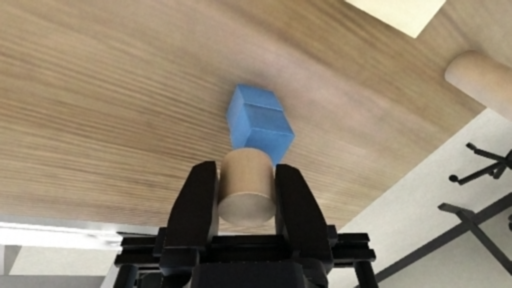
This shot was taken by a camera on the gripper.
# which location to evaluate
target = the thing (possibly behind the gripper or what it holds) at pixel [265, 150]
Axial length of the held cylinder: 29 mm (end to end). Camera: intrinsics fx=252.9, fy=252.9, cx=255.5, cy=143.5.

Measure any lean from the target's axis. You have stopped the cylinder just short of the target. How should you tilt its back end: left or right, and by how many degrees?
Right, 11°

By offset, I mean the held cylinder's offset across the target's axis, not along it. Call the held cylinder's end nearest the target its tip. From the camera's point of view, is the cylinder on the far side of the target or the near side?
The near side

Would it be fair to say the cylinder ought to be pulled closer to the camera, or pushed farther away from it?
pushed

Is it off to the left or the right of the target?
left
